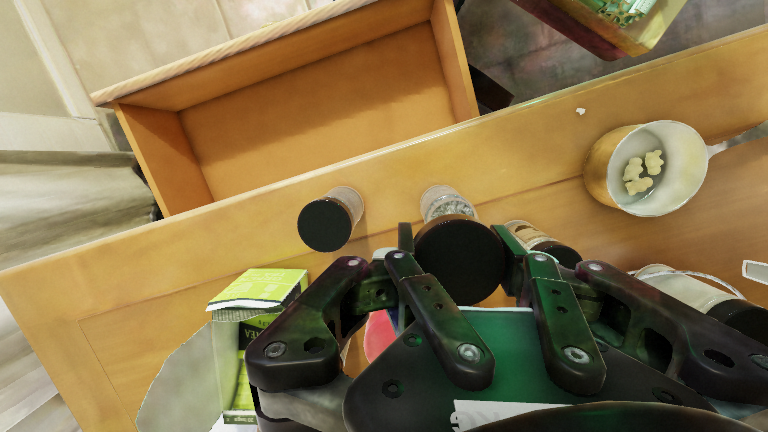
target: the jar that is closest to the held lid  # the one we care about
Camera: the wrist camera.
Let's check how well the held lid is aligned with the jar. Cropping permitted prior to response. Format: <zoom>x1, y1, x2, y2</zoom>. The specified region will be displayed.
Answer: <zoom>370, 140, 550, 320</zoom>
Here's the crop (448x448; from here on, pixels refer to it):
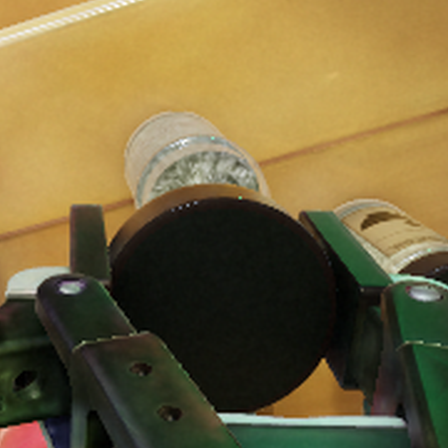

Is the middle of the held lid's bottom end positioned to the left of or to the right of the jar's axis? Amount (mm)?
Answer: 15 mm left

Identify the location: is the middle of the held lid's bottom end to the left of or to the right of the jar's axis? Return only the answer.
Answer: Left

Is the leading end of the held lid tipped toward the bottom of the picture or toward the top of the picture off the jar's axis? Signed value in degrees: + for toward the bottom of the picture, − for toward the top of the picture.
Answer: -1

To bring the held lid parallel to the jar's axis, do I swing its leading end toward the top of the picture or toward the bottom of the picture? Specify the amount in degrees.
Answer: 1° down

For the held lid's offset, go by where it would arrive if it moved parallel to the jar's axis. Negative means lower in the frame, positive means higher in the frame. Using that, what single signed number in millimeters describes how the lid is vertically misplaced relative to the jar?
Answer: +6 mm

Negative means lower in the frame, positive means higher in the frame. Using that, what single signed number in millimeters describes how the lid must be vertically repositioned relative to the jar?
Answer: -6 mm

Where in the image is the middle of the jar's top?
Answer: x=201, y=201

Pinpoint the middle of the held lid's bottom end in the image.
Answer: x=207, y=288

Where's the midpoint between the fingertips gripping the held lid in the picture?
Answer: x=194, y=245

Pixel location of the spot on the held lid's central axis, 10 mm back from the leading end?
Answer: x=217, y=307

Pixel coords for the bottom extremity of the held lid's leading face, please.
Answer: x=202, y=388

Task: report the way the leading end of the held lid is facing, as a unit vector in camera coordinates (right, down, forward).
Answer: [0.04, -0.23, 0.97]

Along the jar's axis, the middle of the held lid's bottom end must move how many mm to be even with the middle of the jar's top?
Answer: Can't tell exactly at this size: roughly 87 to 114 mm. A closer look would help.

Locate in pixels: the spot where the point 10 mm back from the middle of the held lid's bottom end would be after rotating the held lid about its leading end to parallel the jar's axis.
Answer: x=216, y=306

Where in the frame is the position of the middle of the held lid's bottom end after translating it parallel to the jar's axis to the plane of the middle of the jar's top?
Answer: x=156, y=183
